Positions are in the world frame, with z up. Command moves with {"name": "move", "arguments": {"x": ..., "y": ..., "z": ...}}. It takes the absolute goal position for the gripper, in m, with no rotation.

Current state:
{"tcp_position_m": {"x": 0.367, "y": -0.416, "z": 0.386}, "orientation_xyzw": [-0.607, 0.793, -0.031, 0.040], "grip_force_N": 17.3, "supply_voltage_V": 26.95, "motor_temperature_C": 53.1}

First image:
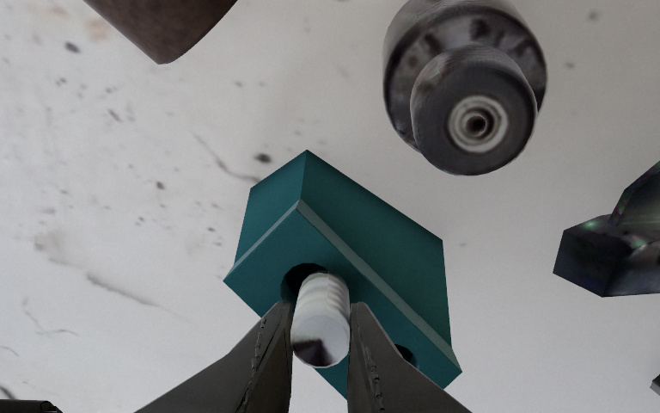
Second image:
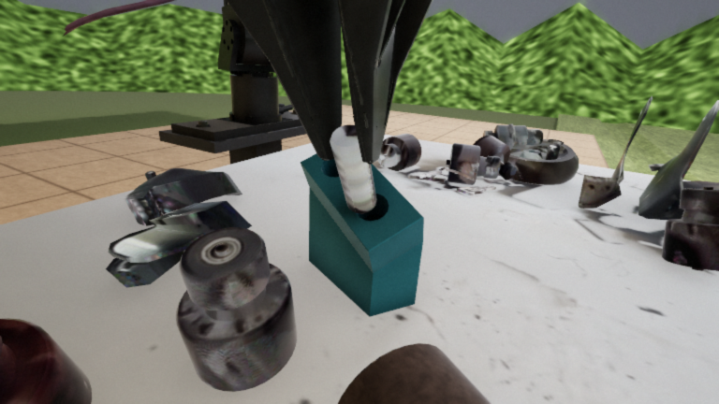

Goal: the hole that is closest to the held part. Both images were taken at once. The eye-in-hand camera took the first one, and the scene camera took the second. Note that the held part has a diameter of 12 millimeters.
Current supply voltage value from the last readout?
26.95 V

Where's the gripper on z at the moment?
0.386 m
